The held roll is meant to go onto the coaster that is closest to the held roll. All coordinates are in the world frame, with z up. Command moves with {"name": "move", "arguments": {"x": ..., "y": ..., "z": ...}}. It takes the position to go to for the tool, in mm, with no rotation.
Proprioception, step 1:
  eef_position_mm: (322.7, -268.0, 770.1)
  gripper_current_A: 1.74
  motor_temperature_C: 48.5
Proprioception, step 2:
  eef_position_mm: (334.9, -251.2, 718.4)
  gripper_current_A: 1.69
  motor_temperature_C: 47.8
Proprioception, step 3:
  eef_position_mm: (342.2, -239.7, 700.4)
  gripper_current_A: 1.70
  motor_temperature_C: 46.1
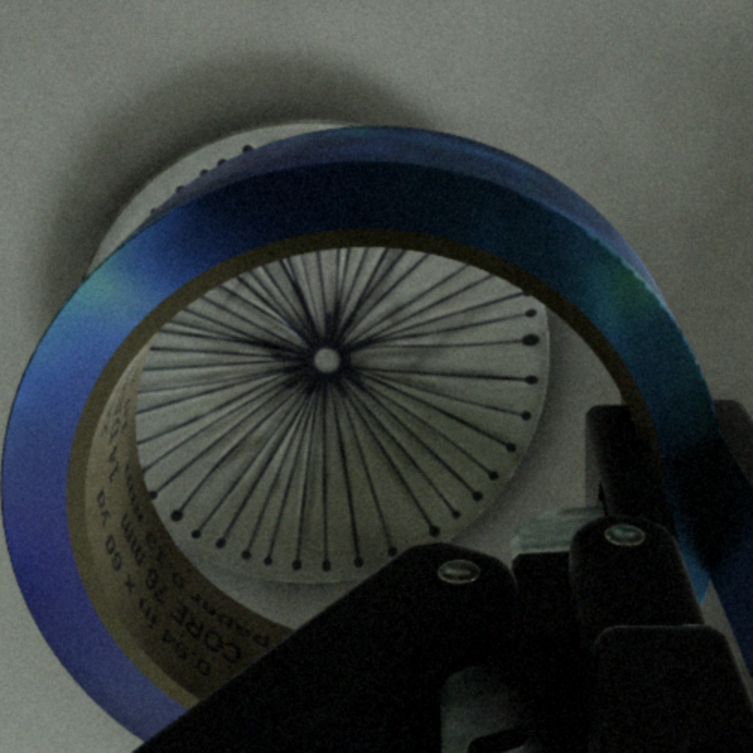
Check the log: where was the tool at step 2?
(334.9, -251.2, 718.4)
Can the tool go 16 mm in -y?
{"name": "move", "arguments": {"x": 342.2, "y": -255.7, "z": 700.4}}
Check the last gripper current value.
1.70 A
